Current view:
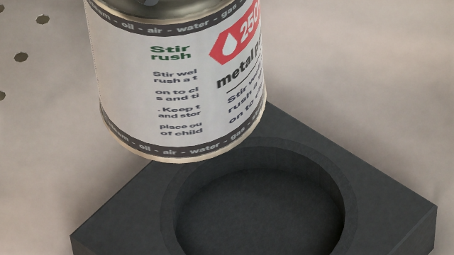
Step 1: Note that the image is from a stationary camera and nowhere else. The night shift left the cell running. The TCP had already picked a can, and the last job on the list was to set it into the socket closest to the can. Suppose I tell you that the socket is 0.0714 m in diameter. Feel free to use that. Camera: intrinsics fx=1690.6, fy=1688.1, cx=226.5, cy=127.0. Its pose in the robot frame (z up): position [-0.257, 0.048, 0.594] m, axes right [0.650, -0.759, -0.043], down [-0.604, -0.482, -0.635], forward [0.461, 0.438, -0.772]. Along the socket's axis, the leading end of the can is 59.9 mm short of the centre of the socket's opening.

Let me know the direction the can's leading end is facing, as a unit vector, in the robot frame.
[0.00, -0.01, -1.00]
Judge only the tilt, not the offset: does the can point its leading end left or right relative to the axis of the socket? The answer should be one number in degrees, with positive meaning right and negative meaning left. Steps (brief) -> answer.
Leading end at [182, 98]
50 mm back along its center line: [173, 10]
If it were straight, that would be at [174, 10]
The difference has a component of 1.0 px left
At about 2.71 px/mm, that's 1.0 / 2.71 = 0.4 mm
Its top leans asin(0.4 / 50) = 0° that way
Answer: 0
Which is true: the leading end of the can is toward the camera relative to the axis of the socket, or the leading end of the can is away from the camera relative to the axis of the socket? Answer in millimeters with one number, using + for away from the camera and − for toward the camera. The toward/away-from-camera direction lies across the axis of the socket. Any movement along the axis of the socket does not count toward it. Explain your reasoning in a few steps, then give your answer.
Leading end at [182, 98], socket at [258, 213]
Gap along the axis ≈ 59.9 mm
Pushed straight in, it lands at [191, 190]
Its miss has a component of 27.8 px away from the camera
Scale that way ≈ 1.92 px/mm
Offset = 27.8 / 1.92 = 14.5 mm
Answer: 14.5
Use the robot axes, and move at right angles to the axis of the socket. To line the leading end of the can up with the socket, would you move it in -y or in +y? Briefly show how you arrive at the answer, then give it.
Move right ≈ 27.1 mm, along [0.69, -0.72, 0.00]
Move away from the camera ≈ -14.5 mm, along [0.72, 0.69, 0.00]
y: 27.1 × -0.72 + -14.5 × 0.69 = -29.5 mm
Answer: -y
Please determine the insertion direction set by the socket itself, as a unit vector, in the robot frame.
[0.00, 0.00, -1.00]
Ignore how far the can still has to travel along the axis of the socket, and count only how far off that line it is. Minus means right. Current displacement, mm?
27.1 mm
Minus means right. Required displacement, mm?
-27.1 mm
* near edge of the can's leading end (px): [186, 163]
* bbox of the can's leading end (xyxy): [99, 36, 265, 163]
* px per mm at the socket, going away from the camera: 1.9
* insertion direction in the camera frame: [0.04, 0.63, 0.77]
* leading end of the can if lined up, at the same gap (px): [254, 121]
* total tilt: 0 degrees
